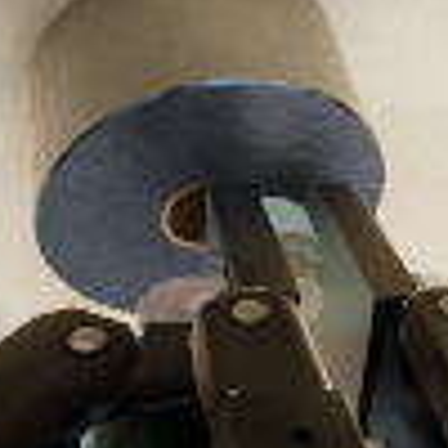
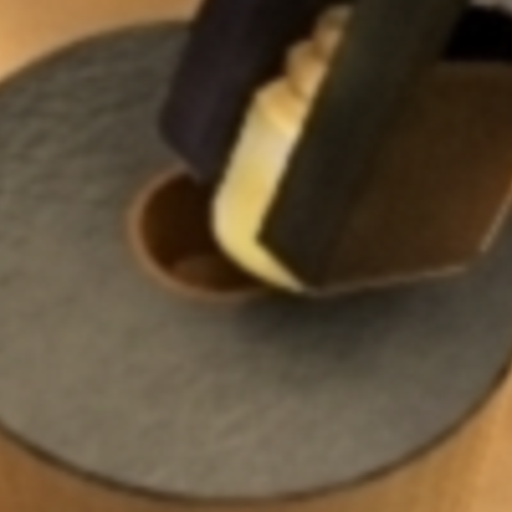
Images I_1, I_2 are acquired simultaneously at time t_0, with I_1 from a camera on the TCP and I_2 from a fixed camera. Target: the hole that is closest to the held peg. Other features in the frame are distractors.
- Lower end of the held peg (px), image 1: [270, 234]
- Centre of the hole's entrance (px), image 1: [213, 214]
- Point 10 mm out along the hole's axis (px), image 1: [224, 264]
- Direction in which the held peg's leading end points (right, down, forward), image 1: [0.04, -0.38, 0.92]
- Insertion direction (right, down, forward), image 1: [-0.04, -0.70, 0.71]
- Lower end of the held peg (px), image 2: [286, 247]
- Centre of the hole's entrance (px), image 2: [223, 226]
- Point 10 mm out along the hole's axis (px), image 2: [228, 147]
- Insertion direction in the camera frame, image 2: [-0.19, 0.68, 0.71]
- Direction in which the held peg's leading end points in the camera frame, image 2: [-0.39, 0.82, 0.41]
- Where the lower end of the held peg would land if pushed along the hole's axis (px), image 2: [282, 284]
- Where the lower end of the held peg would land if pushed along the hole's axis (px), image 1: [263, 210]

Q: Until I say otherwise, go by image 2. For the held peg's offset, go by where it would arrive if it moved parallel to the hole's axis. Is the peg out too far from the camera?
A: No

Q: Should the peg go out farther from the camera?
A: Yes

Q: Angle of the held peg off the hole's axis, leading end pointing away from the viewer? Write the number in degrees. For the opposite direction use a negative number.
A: -18

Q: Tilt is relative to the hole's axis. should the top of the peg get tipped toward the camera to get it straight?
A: yes

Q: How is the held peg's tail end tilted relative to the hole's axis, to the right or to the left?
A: Right

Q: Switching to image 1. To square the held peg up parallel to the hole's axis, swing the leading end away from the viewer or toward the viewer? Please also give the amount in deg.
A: Toward, 23°

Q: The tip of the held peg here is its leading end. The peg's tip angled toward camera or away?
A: away

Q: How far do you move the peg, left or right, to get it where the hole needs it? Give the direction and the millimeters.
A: 8 mm left

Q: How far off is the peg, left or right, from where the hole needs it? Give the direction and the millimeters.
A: 8 mm right
